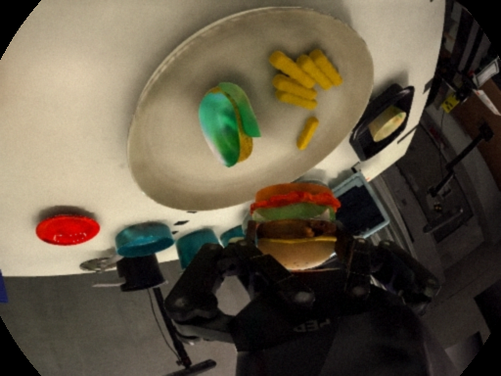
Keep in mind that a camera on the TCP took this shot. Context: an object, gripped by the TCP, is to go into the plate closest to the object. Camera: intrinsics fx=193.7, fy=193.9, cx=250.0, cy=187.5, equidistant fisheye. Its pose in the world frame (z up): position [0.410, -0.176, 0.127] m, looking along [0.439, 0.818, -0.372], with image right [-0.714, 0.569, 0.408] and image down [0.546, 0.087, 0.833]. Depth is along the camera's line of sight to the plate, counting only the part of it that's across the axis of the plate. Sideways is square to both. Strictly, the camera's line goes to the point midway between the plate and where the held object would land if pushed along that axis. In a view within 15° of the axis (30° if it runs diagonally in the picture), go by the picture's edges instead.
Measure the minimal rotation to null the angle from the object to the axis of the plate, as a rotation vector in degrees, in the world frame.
[-11, -24, 0]
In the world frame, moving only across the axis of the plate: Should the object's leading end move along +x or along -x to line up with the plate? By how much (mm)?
-x, 7.9 mm
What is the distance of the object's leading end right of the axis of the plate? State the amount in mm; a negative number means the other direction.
-5.5
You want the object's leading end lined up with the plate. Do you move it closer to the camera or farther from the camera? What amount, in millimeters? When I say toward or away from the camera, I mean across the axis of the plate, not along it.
Closer, 9.3 mm
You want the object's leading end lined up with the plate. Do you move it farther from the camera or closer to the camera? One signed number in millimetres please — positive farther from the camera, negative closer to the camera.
-9.3
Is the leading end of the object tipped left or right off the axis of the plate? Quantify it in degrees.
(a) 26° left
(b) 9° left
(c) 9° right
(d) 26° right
d
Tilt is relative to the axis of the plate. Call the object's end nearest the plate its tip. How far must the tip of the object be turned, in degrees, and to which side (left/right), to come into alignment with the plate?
26 degrees, left
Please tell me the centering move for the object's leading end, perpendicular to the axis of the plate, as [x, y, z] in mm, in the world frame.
[-7.9, -7.3, 0.0]
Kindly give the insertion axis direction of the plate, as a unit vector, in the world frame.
[0.00, 0.00, -1.00]
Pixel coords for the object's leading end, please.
(293, 194)
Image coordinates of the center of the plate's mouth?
(272, 146)
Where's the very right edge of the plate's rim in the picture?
(371, 90)
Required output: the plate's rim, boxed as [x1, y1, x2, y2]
[129, 10, 372, 210]
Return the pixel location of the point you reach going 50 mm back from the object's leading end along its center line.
(294, 251)
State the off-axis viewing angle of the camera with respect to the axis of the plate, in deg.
60°
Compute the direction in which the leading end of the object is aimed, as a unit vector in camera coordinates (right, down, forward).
[0.03, -0.95, 0.31]
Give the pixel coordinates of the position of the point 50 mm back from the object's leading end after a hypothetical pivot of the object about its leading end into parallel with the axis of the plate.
(320, 244)
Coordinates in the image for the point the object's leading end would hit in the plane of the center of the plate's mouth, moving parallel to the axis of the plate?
(269, 153)
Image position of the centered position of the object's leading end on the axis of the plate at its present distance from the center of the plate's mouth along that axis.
(297, 189)
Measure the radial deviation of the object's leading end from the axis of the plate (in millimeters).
10.8 mm
